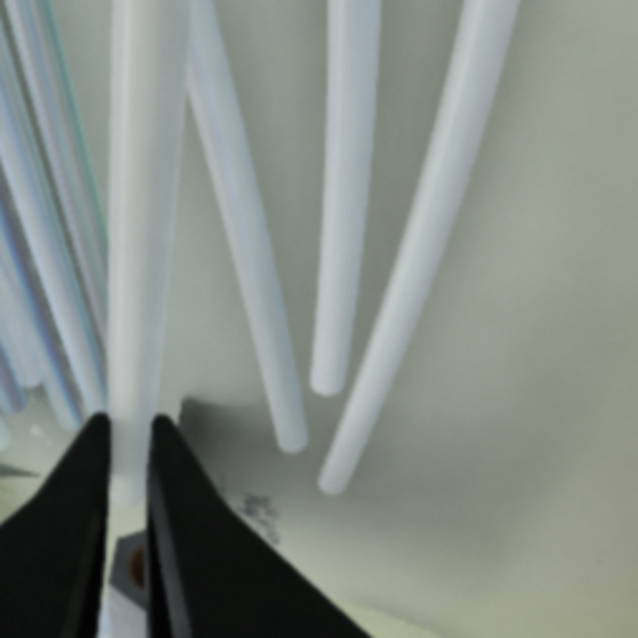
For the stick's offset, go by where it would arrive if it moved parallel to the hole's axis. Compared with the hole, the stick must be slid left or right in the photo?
Right
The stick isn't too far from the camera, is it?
Yes, it is.
